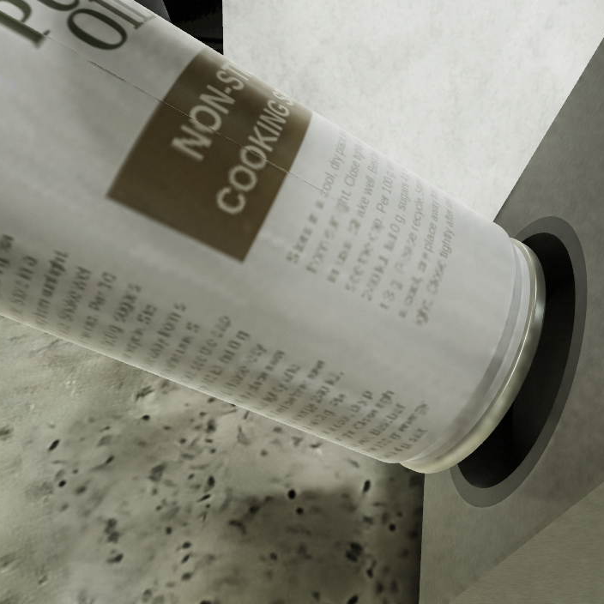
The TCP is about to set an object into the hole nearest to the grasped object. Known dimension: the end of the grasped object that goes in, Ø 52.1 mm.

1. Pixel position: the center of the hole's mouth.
(503, 355)
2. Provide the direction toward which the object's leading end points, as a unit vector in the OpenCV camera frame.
[0.82, 0.43, 0.37]
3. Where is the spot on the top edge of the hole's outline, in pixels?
(538, 233)
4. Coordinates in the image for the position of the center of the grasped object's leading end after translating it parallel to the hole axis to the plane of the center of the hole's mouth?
(494, 361)
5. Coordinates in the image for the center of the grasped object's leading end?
(461, 351)
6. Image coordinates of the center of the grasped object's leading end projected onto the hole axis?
(469, 345)
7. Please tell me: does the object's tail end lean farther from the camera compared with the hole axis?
No
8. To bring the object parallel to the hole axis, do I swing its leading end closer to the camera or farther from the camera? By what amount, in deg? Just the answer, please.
Closer, 9°
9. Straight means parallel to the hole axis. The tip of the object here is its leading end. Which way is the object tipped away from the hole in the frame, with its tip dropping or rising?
dropping
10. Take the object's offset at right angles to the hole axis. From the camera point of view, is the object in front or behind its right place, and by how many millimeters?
Behind, 3.5 mm
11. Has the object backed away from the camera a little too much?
Yes
